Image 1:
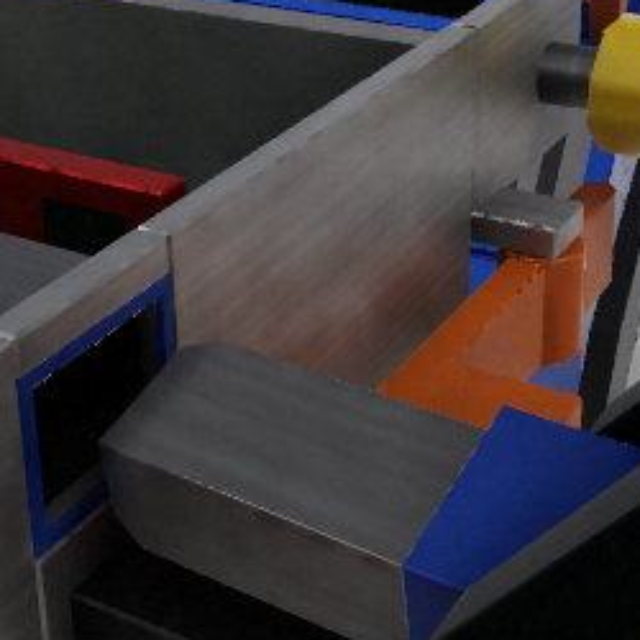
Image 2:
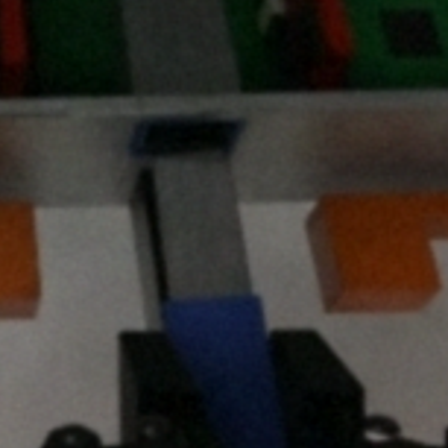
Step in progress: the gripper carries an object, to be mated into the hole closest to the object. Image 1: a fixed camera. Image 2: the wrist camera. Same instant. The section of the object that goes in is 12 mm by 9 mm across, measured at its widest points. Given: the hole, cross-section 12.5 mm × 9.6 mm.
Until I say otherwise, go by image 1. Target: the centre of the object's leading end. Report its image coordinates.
[147, 429]
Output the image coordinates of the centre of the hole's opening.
[106, 412]
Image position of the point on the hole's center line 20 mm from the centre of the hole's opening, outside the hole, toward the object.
[364, 498]
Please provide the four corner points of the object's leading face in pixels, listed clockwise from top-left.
[182, 335], [198, 418], [110, 525], [89, 440]
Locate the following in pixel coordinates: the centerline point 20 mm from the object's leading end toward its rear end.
[412, 531]
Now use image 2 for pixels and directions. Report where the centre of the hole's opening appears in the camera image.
[186, 139]
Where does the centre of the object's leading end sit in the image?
[190, 159]
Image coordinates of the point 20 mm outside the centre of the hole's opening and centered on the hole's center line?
[207, 262]
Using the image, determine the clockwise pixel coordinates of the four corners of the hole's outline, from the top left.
[150, 126], [233, 124], [221, 151], [141, 153]
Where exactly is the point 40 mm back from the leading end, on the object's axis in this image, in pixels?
[231, 432]
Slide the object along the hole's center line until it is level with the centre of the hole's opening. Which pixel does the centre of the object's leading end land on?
[187, 140]
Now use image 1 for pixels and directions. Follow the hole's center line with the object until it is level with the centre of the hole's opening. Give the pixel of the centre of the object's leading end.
[108, 416]
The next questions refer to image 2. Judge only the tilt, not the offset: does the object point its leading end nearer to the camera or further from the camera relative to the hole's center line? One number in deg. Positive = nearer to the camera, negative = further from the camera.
2
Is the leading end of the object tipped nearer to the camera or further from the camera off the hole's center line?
Nearer
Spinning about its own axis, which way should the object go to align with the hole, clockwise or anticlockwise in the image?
It should go clockwise.
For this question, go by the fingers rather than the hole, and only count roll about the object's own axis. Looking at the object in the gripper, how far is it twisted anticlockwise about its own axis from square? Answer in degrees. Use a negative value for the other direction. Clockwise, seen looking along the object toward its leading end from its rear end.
14
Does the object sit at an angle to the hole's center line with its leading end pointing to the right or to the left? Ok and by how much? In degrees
Right, 1°
